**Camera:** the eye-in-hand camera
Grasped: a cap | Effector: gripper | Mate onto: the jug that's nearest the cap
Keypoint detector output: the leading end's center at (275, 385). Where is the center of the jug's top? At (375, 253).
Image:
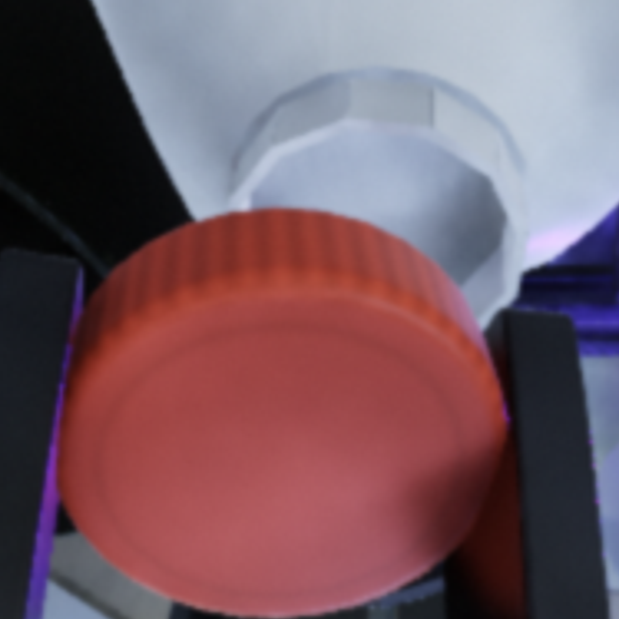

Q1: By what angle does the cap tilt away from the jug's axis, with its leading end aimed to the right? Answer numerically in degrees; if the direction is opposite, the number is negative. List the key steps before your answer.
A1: Leading end at (275, 385)
10 mm back along its center line: (279, 453)
If it were straight, that would be at (260, 461)
The difference has a component of 17.2 px to the right
At about 11.42 px/mm, that's 17.2 / 11.42 = 1.5 mm
Its rear end leans asin(1.5 / 10) = 9° that way, so its leading end points to the left
Answer: -9

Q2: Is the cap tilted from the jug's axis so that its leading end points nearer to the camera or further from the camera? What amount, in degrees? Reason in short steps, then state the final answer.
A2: If it were straight, the cap would be seen about 44° from end-on
It's seen about 37° from end-on
Its rear end leans 44 - 37 = 7° nearer to the camera, so its leading end points further from the camera
Answer: 7° further

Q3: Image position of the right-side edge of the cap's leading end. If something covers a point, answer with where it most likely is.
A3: (479, 392)

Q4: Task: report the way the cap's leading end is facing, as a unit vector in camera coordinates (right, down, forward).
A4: [-0.02, -0.37, 0.93]

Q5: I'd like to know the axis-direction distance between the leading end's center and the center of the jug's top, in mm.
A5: 22.7

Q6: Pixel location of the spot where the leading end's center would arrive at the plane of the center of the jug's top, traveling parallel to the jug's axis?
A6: (301, 245)
